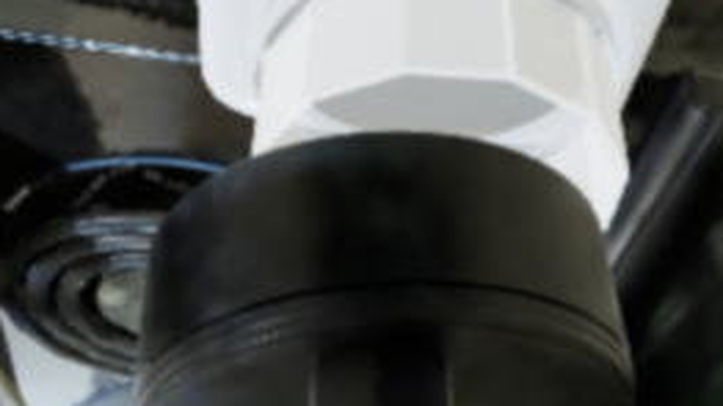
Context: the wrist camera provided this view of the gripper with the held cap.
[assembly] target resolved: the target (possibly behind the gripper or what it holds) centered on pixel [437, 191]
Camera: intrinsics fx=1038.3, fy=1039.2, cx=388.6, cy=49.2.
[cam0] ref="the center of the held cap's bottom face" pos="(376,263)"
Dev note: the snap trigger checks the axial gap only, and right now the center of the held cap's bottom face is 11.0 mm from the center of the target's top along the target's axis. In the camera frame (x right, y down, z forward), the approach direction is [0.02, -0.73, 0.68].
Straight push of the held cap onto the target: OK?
Not yet. Swing the held cap's rear end 5 deg to the left, pivoting on its leading end. Shift the held cap 8 mm to the right. Then guide it straight on.
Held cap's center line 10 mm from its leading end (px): (381,339)
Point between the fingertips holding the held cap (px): (386,390)
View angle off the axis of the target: 55 deg
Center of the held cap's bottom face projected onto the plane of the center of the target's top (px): (379,190)
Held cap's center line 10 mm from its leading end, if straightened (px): (374,338)
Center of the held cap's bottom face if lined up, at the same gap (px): (438,265)
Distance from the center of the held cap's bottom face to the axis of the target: 8 mm
